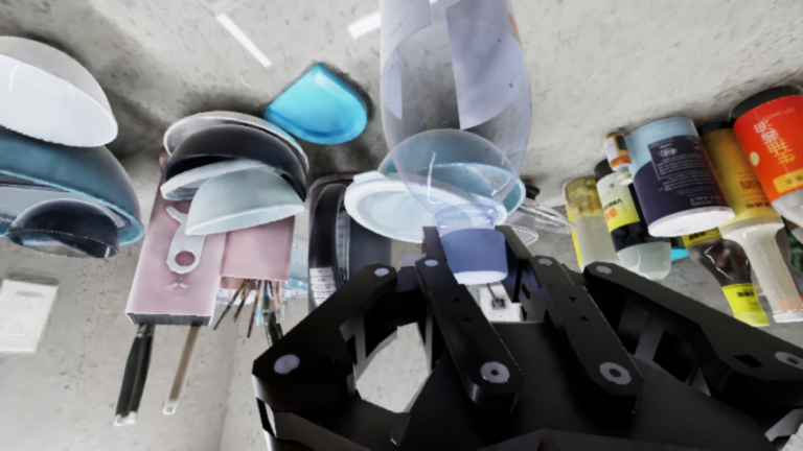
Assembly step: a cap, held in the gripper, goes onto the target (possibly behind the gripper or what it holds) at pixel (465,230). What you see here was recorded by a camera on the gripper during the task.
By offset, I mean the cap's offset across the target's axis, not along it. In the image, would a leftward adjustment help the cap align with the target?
Yes
